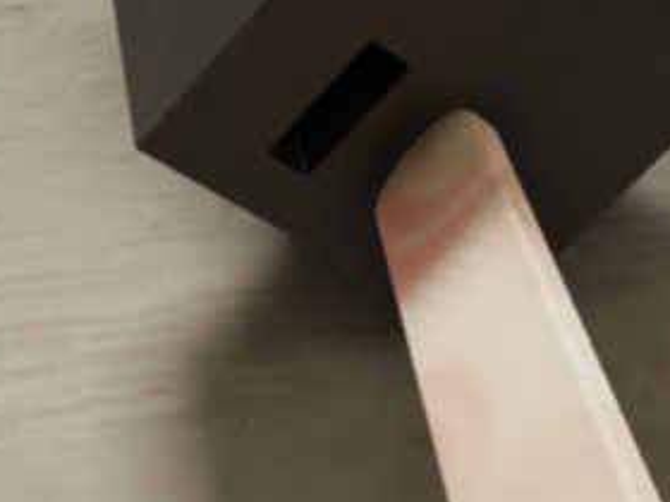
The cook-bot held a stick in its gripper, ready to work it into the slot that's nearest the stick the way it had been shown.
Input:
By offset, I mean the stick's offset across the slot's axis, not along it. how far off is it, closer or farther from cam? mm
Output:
farther, 7.0 mm
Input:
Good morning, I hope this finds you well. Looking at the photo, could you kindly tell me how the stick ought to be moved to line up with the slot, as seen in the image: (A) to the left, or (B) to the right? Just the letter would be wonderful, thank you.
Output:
A
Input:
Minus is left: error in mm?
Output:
7.1 mm
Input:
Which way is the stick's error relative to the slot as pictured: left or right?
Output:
Right
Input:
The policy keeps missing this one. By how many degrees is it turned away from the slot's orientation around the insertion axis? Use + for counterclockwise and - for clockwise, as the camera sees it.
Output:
-1.9°
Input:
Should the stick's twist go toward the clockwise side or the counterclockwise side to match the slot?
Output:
counterclockwise
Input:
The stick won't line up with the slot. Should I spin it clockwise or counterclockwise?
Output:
Spin it 1.9° counterclockwise.
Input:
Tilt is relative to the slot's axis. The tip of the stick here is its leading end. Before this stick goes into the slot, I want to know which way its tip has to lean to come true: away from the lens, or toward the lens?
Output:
Toward the lens
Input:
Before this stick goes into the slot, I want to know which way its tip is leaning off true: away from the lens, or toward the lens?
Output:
Away from the lens
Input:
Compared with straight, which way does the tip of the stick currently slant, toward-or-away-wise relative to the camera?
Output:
Away from the camera
